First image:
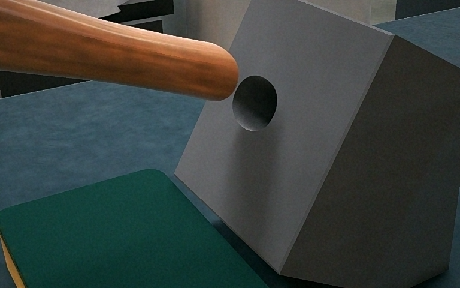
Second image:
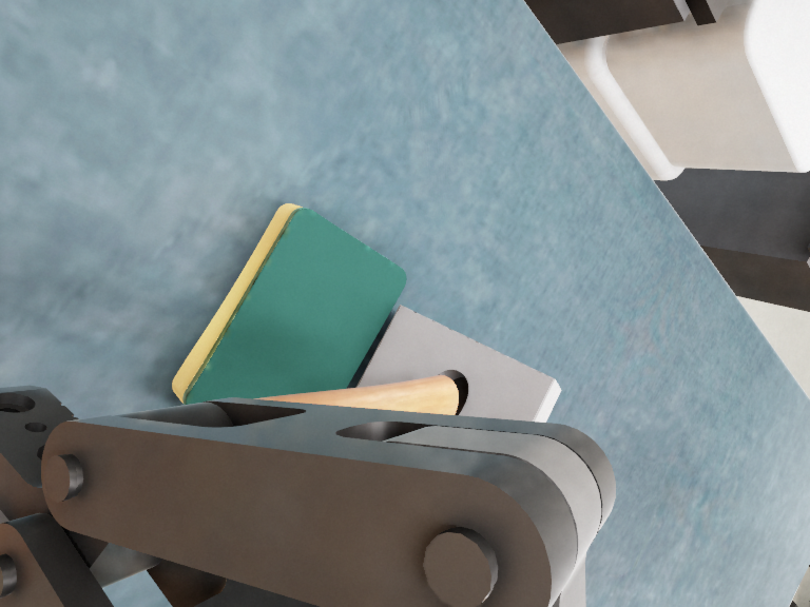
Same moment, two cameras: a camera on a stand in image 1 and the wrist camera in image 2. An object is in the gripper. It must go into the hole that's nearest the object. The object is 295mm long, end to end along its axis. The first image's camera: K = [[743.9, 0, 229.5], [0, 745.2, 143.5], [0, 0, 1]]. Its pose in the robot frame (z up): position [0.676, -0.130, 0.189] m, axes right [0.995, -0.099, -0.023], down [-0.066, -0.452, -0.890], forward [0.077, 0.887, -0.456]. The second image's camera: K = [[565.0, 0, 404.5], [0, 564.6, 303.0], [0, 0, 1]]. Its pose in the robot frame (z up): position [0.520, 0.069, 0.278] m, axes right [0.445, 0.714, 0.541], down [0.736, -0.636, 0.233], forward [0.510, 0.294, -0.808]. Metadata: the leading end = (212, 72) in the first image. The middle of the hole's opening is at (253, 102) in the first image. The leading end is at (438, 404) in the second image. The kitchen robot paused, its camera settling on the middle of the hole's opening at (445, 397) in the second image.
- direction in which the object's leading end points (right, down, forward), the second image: [0.51, 0.04, 0.86]
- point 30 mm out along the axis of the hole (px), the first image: (192, 80)
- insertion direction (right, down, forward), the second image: [0.32, 0.26, 0.91]
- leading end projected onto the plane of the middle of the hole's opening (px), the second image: (451, 409)
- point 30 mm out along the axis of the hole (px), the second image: (428, 390)
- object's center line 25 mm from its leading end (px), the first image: (164, 63)
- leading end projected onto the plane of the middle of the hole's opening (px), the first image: (264, 92)

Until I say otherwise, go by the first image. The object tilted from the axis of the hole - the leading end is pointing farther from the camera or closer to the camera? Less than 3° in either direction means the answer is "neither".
farther
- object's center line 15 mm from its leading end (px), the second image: (422, 408)
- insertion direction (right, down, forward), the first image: [0.77, 0.25, 0.58]

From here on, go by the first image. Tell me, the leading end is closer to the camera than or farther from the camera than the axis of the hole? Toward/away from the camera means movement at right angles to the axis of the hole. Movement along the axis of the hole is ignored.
closer

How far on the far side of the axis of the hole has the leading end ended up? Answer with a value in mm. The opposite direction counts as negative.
-4.4

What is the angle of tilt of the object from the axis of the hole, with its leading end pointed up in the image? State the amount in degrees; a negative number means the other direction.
7
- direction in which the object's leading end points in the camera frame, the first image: [0.64, 0.05, 0.76]

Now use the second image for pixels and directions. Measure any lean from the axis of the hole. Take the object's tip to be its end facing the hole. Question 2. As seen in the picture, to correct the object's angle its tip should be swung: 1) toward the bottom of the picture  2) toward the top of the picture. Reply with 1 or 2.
1
